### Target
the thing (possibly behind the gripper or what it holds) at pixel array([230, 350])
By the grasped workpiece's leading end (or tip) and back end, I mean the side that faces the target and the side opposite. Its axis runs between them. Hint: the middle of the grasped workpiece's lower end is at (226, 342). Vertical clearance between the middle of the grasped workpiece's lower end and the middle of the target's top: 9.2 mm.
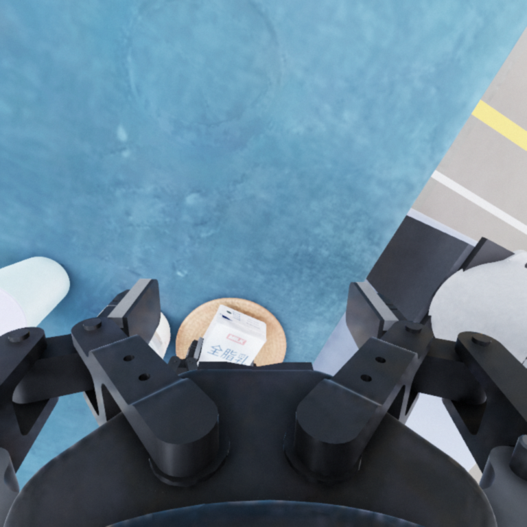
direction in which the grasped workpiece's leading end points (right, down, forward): [0.01, -0.44, 0.90]
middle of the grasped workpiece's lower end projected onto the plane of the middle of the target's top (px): (226, 338)
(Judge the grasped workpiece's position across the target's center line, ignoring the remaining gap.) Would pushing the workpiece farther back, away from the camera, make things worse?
No
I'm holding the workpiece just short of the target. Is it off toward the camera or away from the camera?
It's off toward the camera.
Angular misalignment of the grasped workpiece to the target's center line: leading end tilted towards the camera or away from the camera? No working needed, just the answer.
towards
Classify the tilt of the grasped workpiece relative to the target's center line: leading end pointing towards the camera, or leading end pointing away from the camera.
towards
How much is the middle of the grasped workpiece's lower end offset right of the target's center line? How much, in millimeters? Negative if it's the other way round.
-7
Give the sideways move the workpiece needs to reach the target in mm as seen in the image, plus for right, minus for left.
+7 mm
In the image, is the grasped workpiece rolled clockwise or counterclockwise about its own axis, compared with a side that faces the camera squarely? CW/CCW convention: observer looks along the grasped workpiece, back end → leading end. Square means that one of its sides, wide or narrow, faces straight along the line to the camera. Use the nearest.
clockwise
